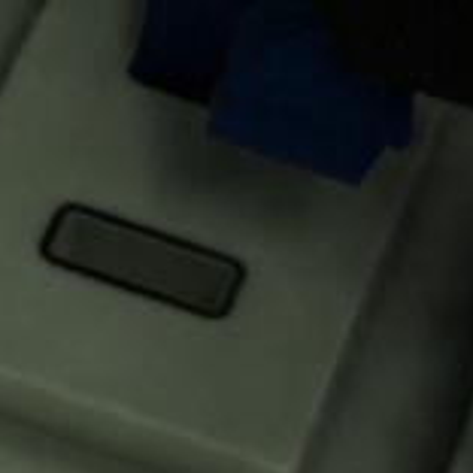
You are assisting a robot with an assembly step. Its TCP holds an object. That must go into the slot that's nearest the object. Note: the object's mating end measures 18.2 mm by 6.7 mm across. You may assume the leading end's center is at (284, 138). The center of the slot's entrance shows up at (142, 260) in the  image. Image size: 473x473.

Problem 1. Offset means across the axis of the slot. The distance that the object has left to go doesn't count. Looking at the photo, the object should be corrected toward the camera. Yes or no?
No
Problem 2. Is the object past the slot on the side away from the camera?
No
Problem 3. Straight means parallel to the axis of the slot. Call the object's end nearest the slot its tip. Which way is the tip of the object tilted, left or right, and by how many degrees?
Left, 12 degrees
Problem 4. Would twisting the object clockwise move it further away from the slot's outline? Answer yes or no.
No
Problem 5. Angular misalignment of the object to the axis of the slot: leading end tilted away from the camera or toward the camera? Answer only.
Away
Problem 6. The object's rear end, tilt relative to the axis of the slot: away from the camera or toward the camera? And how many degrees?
Toward, 8°
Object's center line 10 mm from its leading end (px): (319, 84)
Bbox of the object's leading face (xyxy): [204, 90, 362, 188]
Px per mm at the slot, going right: 8.7
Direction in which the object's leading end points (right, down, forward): [-0.33, 0.53, 0.78]
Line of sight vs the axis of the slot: 48°
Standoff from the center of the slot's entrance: 24.8 mm
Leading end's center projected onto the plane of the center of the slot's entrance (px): (238, 300)
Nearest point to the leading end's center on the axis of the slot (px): (185, 97)
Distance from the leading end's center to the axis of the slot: 12.0 mm
